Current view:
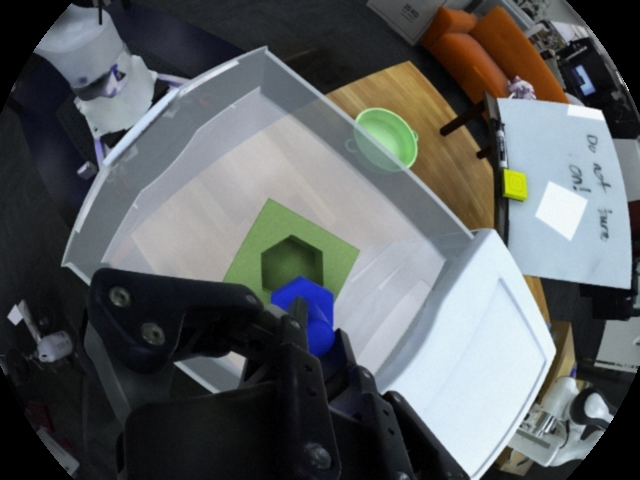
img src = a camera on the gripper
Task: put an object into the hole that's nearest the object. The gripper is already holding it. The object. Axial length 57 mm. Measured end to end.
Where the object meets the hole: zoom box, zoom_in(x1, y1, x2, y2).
zoom_in(180, 160, 440, 420)
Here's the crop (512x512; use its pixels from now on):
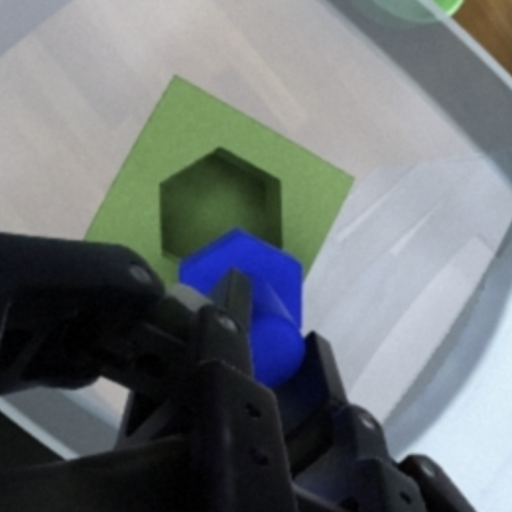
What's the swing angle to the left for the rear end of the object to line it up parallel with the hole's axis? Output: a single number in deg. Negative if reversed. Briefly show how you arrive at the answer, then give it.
Leading end at (238, 291)
50 mm back along its center line: (261, 345)
If it were straight, that would be at (269, 326)
The difference has a component of 7.4 px to the left
At about 3.57 px/mm, that's 7.4 / 3.57 = 2.1 mm
Its rear end leans asin(2.1 / 50) = 2° that way, so its leading end points to the right
Answer: -2
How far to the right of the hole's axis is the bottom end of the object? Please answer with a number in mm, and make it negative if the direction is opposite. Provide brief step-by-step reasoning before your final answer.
Leading end at (238, 291), hole at (222, 217)
Gap along the axis ≈ 4.5 mm
Pushed straight in, it lands at (236, 289)
Its miss has a component of 13.8 px to the right
Scale that way ≈ 2.59 px/mm
Offset = 13.8 / 2.59 = 5.3 mm
Answer: 5.3
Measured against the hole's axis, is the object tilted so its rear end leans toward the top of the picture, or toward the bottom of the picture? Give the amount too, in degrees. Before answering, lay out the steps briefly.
Leading end at (238, 291)
50 mm back along its center line: (261, 345)
If it were straight, that would be at (269, 326)
The difference has a component of 19.5 px toward the bottom of the picture
At about 3.41 px/mm, that's 19.5 / 3.41 = 5.7 mm
Its rear end leans asin(5.7 / 50) = 7° that way, so its leading end points toward the top of the picture
Answer: 7° down
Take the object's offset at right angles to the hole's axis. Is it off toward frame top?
No
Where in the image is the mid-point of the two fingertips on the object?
(260, 329)
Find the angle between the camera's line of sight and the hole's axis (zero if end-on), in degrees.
8
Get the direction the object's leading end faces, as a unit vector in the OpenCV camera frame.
[-0.20, -0.03, 0.98]
